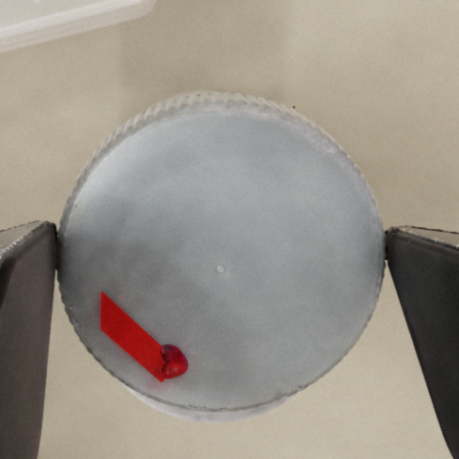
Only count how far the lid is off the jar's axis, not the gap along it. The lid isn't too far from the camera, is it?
No, it isn't.
